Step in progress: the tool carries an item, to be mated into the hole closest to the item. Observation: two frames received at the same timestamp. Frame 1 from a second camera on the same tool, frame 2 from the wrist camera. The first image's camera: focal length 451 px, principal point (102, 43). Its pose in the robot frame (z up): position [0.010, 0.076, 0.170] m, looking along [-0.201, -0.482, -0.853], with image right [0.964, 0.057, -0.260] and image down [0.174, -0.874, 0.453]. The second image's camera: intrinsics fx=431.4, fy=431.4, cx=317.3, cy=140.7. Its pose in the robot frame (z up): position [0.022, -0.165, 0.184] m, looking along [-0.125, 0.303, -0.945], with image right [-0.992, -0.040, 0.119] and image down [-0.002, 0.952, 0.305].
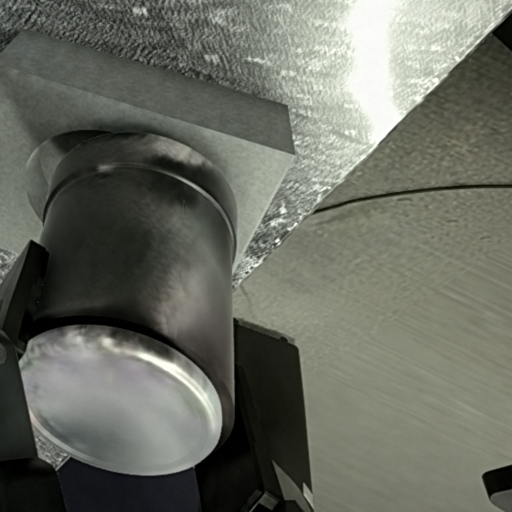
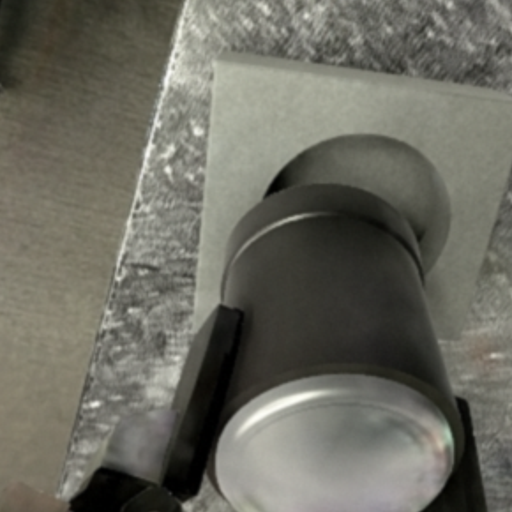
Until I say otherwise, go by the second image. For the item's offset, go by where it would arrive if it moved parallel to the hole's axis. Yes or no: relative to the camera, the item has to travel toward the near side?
Yes

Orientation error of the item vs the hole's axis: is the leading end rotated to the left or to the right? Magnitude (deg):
5° right

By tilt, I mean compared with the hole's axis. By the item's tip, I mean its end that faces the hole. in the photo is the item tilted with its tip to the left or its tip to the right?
right

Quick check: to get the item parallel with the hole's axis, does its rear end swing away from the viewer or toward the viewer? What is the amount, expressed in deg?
4° toward
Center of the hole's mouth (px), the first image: (108, 202)
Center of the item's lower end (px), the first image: (139, 209)
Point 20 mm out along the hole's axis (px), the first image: (96, 240)
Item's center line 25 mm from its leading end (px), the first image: (132, 261)
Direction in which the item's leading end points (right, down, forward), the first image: [0.19, -0.38, 0.90]
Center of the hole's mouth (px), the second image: (356, 228)
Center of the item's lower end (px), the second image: (321, 268)
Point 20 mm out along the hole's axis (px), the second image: (367, 255)
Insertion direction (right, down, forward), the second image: [-0.12, -0.31, 0.94]
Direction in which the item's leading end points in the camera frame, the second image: [-0.04, -0.39, 0.92]
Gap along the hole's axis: 10.0 mm
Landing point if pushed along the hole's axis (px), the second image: (318, 254)
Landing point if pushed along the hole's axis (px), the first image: (144, 191)

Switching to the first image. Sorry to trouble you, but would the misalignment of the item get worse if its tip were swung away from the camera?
Yes

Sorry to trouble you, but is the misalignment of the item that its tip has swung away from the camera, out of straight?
Yes
